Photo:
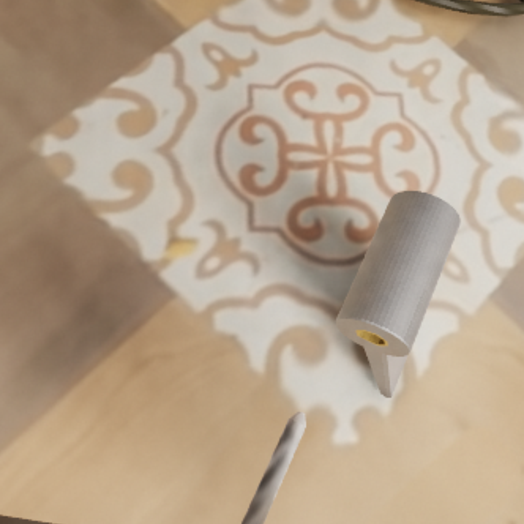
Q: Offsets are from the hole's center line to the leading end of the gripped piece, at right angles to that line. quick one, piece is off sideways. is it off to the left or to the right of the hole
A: to the left
